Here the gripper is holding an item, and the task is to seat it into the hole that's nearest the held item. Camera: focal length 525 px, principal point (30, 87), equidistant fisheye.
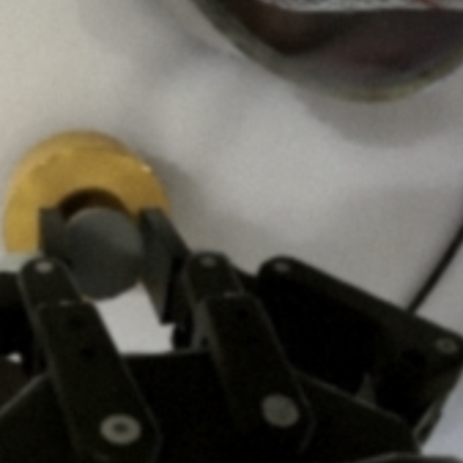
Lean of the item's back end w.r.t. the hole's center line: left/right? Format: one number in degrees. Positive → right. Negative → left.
6.9
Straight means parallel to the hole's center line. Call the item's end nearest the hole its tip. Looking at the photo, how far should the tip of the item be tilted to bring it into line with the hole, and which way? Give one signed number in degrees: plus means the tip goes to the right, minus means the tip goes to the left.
6.9°
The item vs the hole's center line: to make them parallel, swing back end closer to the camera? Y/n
No
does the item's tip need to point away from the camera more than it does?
no
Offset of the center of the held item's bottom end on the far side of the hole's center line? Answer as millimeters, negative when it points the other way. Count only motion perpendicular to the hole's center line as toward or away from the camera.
1.0
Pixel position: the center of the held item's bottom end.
(95, 251)
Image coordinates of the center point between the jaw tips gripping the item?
(97, 234)
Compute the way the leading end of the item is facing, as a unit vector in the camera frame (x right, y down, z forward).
[-0.03, 0.24, 0.97]
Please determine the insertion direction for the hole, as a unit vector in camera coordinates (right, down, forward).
[-0.01, -0.12, 0.99]
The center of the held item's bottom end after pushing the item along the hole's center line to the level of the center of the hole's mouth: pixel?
(89, 233)
